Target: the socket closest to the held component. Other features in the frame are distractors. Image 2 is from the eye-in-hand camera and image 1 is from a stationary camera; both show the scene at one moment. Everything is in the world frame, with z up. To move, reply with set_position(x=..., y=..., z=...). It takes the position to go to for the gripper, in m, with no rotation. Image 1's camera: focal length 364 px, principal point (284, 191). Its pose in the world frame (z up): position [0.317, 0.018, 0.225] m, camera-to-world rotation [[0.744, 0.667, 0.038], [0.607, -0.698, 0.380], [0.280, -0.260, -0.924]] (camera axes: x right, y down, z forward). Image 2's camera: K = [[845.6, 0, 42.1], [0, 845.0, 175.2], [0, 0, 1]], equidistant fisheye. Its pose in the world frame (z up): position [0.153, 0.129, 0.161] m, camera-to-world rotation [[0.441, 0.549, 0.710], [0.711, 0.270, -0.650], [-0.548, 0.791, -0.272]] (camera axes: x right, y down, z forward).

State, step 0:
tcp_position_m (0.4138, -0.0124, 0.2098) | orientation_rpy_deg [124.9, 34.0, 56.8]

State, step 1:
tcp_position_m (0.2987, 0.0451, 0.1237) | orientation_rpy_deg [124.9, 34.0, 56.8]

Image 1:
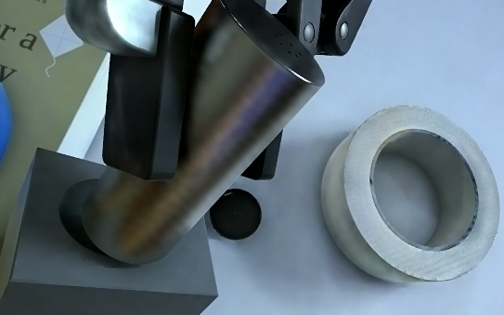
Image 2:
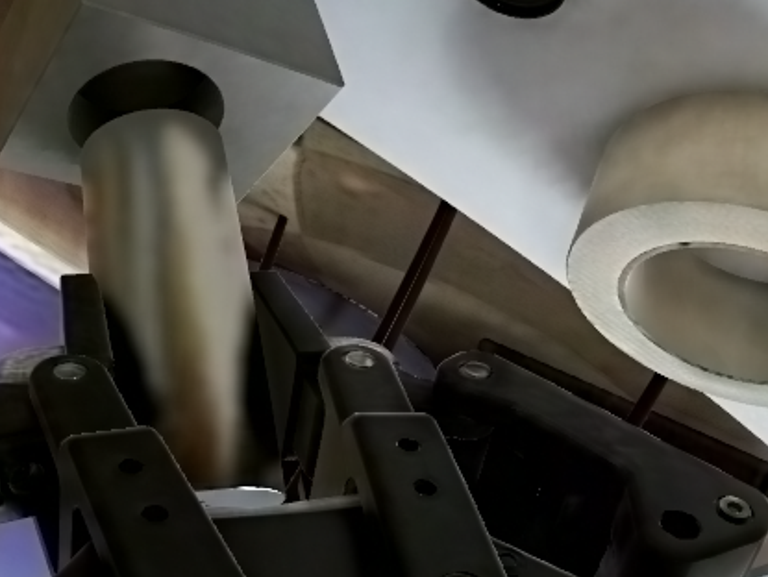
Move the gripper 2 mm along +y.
set_position(x=0.2987, y=0.0471, z=0.1237)

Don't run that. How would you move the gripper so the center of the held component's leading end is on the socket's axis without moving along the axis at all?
set_position(x=0.2917, y=0.0465, z=0.1226)

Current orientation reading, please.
[124.9, 34.0, 56.8]

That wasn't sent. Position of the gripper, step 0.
(0.4138, -0.0124, 0.2098)
